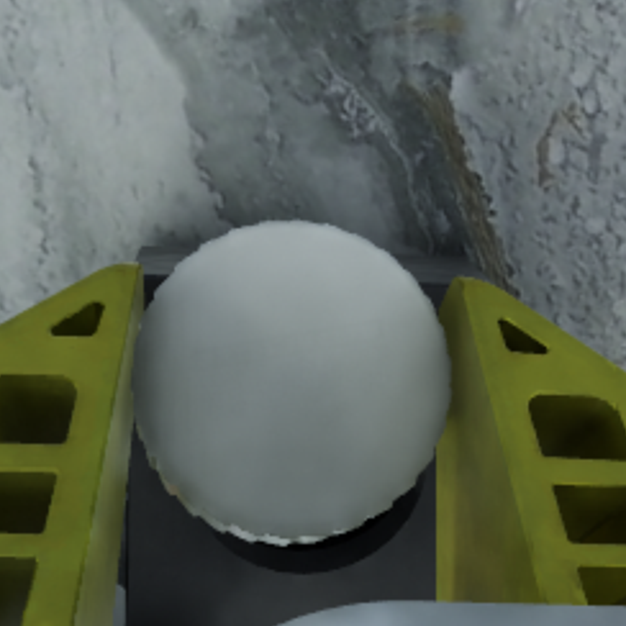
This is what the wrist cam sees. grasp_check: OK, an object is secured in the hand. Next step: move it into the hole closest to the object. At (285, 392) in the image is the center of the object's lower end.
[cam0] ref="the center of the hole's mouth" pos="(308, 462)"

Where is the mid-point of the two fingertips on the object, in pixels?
(295, 288)
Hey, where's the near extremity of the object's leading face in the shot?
(254, 251)
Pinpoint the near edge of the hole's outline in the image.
(289, 347)
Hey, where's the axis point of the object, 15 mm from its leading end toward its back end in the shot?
(294, 372)
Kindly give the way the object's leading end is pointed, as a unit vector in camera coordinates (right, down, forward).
[-0.14, 0.26, 0.96]
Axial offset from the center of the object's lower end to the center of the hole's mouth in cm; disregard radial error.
3.28 cm
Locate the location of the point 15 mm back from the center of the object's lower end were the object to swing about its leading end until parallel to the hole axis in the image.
(290, 429)
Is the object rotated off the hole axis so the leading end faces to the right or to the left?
Left
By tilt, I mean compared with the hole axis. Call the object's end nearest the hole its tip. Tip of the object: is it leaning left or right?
Left.
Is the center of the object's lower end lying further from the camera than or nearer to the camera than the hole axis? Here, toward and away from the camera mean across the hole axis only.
Nearer
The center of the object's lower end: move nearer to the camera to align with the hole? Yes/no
No
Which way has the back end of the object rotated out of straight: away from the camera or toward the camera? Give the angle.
Toward the camera, 26.9°
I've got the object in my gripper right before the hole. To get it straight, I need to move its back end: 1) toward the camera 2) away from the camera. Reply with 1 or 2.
2
